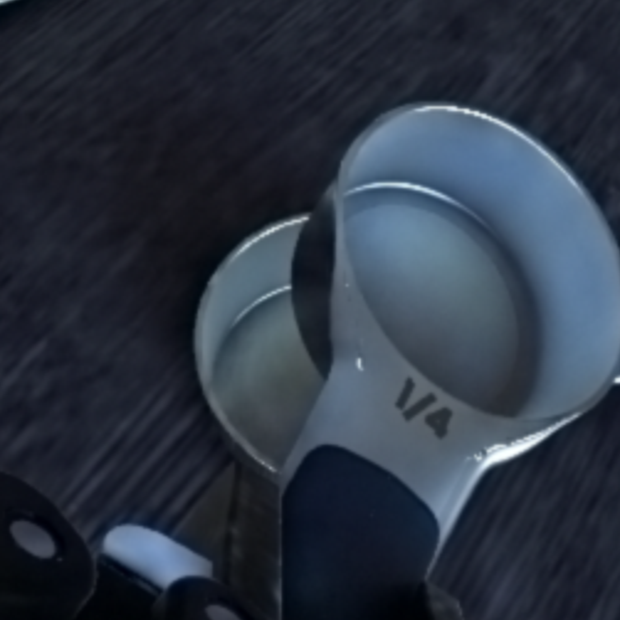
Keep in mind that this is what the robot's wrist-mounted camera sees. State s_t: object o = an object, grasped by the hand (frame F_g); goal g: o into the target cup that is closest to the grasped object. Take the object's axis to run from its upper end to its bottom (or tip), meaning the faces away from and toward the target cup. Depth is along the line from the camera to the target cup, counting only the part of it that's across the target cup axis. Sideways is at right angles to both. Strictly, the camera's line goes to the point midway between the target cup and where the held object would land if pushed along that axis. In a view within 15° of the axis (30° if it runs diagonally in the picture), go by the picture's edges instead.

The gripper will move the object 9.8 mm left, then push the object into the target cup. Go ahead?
No. Tilt the object's upper end 15° left and 7° towards the camera, pivoting on its bottom. Then make that move, and guide it straight in.
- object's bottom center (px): (421, 309)
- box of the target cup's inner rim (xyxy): [203, 216, 488, 483]
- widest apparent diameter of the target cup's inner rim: 291 px
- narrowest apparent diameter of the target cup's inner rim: 263 px
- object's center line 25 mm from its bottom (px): (498, 252)
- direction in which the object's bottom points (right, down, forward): [-0.49, 0.41, 0.77]
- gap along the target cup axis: 27.7 mm
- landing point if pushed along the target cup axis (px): (389, 364)
